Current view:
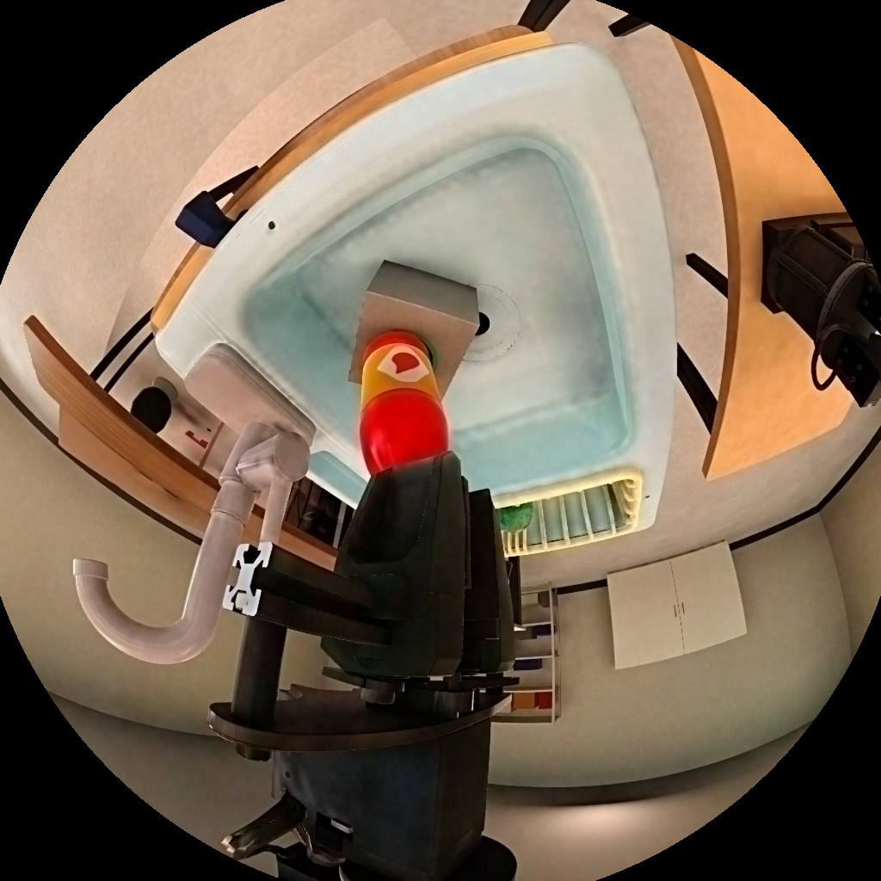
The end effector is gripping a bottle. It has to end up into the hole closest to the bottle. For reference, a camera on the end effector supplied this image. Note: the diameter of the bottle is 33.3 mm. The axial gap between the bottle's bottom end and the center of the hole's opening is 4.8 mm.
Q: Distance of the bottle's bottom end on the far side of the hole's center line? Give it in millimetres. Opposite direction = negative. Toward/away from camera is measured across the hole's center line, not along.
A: -2.9
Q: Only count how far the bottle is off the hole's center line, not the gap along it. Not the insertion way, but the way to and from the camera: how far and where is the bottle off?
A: 2.9 mm too close to the camera
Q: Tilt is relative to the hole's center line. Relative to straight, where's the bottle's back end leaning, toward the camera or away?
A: It's leaning toward the camera.
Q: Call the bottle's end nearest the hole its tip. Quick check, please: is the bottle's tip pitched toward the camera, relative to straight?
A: No
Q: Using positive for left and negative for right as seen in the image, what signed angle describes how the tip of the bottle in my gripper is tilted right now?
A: 9.9°
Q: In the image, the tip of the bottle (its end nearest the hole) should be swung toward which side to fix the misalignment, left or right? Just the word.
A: right
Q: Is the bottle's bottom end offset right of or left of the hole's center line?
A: left
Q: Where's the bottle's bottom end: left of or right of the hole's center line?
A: left
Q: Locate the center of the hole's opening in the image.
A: (400, 359)
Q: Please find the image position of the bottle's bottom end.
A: (396, 360)
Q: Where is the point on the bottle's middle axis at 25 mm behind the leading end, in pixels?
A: (398, 388)
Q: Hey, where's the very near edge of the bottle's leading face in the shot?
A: (402, 330)
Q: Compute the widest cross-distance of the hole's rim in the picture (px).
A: 65
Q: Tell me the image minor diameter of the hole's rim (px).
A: 50
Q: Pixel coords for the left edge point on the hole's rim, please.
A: (368, 352)
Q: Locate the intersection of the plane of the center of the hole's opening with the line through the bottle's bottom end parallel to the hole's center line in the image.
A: (397, 354)
